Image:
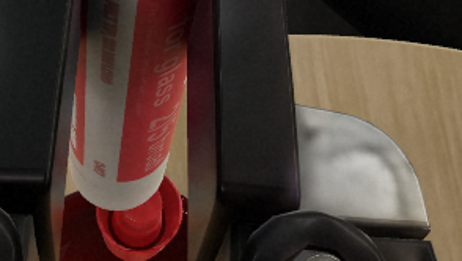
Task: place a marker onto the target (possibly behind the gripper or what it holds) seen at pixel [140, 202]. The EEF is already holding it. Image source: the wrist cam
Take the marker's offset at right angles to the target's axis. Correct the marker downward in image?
Yes

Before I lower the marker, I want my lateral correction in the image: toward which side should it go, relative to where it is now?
The right.

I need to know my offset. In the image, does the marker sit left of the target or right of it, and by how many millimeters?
Left of it, 5 mm

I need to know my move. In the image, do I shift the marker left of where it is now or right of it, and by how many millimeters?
Right of it, 5 mm

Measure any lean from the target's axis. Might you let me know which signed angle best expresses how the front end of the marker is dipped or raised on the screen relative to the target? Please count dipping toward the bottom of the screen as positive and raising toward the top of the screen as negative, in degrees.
+3°
